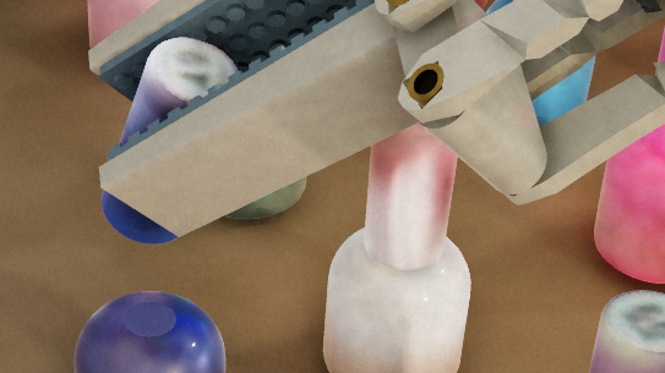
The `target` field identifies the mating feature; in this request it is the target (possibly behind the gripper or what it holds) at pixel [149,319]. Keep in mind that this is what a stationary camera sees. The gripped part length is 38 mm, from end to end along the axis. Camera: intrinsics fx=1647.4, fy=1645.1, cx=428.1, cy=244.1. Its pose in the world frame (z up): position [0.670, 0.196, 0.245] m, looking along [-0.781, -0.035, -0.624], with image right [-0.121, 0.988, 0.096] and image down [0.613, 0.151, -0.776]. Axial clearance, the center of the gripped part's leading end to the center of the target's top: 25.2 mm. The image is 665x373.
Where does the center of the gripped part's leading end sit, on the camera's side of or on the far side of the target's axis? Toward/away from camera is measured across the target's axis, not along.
far side

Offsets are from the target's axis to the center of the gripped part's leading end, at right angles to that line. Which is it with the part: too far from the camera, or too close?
Too far from the camera, 2 mm.

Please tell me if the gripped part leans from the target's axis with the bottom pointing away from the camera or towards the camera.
away

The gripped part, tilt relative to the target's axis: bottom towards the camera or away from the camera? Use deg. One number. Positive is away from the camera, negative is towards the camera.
14

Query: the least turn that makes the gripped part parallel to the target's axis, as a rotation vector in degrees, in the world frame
[17, -9, 0]

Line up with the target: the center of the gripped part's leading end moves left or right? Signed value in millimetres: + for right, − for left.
1

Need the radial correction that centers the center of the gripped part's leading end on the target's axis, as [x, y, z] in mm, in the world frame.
[1.5, 1.0, 0.0]

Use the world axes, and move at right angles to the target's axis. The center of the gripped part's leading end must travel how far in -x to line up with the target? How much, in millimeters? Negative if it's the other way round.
-1

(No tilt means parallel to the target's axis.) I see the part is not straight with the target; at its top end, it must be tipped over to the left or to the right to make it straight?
It must be tipped to the left.

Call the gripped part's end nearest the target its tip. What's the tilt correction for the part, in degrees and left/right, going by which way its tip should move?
14° right

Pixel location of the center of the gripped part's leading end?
(145, 209)

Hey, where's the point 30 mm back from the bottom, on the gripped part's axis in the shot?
(186, 101)

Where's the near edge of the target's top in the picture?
(150, 351)

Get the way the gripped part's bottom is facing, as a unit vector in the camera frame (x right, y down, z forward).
[-0.35, 0.59, 0.72]

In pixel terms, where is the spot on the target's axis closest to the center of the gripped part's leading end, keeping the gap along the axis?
(148, 215)

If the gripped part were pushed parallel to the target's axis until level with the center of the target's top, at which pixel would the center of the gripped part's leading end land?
(146, 313)

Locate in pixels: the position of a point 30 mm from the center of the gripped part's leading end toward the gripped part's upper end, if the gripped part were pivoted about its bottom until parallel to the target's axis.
(143, 70)

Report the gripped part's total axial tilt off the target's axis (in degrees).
19 degrees
